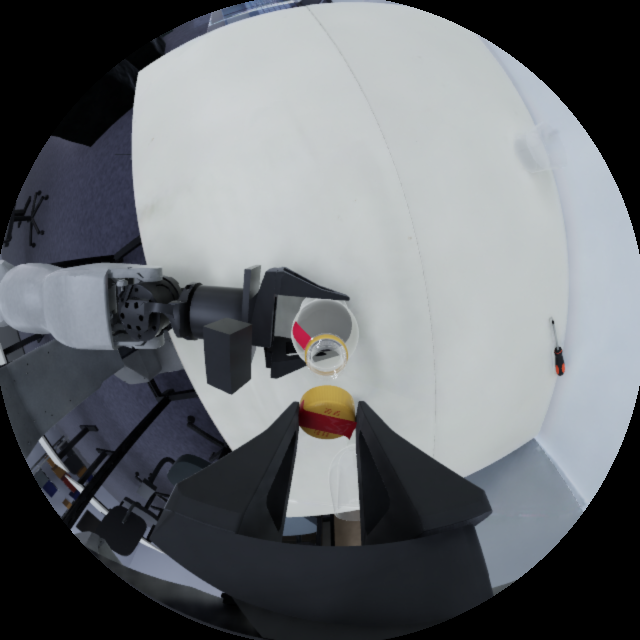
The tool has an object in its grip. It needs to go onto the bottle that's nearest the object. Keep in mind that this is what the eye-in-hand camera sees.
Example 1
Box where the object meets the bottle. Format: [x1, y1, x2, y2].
[270, 340, 390, 460]
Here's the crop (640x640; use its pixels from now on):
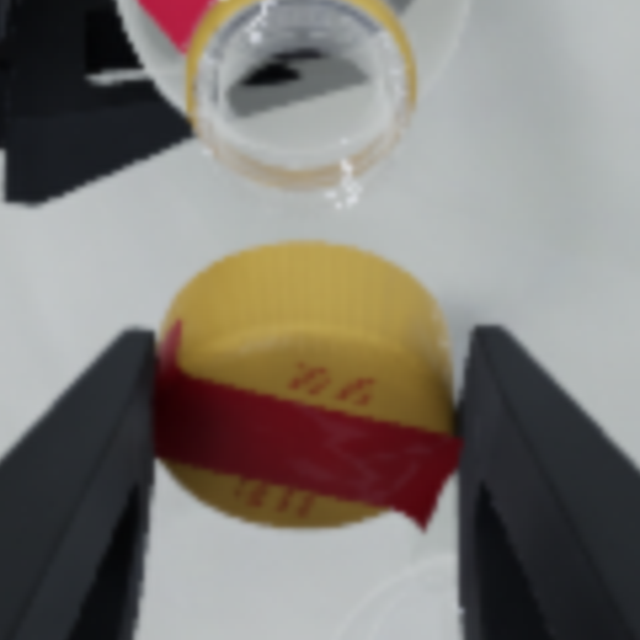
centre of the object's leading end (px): (304, 353)
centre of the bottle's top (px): (303, 131)
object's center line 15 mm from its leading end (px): (302, 461)
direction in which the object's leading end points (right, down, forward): [0.04, -0.37, 0.93]
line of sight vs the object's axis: 44°
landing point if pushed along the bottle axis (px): (300, 190)
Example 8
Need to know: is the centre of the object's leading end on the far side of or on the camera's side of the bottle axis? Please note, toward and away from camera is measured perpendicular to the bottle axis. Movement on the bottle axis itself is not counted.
far side
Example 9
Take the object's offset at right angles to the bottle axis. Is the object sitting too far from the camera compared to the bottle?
Yes
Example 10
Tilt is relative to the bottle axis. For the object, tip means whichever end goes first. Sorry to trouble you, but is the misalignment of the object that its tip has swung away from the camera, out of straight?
No
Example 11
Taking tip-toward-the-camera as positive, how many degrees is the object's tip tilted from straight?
5 degrees
